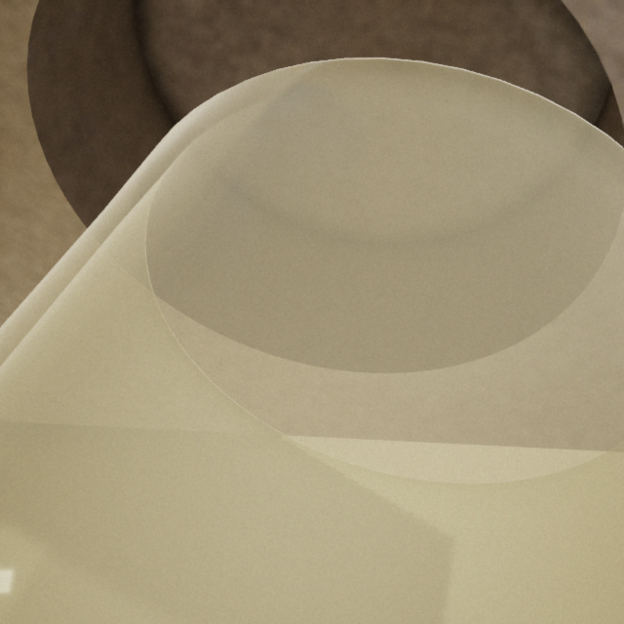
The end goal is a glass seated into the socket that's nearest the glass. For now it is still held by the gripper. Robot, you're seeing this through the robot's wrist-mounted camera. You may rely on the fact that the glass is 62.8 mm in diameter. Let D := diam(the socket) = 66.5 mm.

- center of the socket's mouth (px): (305, 201)
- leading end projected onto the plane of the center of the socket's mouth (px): (403, 269)
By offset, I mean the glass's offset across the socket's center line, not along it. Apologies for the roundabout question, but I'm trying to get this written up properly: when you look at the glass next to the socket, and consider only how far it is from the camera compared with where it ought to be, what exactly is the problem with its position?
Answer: It's too far from the camera
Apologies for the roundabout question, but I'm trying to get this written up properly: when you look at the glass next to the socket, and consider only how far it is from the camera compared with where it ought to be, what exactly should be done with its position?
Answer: Move it closer to the camera
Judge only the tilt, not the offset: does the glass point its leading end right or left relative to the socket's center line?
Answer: right
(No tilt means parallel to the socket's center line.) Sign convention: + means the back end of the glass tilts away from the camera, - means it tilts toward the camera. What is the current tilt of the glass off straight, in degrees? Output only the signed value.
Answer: -4.8
